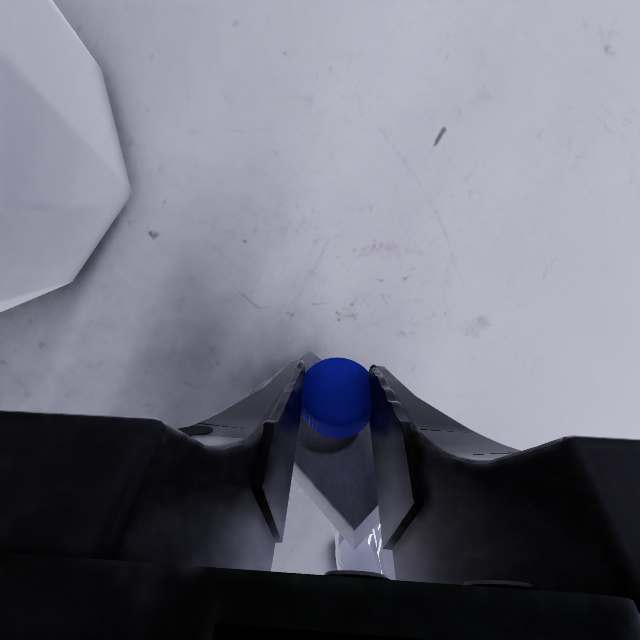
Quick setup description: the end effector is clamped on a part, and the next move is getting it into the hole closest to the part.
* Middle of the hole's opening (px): (325, 420)
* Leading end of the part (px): (337, 402)
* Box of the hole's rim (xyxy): [291, 391, 361, 453]
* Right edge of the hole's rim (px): (360, 417)
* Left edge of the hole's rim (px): (291, 423)
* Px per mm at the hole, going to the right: 2.1
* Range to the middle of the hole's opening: 17.5 cm
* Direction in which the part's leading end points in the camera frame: [0.00, 0.65, 0.76]
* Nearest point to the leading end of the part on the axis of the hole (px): (322, 390)
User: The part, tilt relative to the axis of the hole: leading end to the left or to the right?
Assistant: Left
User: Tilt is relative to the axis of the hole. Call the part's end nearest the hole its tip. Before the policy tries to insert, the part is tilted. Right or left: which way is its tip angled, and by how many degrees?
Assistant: Left, 3 degrees
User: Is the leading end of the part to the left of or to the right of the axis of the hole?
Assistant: Right
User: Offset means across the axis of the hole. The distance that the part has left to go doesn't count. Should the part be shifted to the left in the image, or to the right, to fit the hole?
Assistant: It should be shifted to the left.
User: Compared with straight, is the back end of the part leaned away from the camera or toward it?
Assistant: Toward the camera
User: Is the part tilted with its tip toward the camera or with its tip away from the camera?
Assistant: It's tilted 8° with its tip away from the camera.
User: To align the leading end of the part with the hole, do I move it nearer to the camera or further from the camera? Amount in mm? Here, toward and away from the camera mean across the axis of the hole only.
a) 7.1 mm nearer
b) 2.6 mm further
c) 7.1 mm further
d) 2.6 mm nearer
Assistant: c
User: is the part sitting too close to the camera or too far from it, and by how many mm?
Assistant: too close to the camera, 7.1 mm
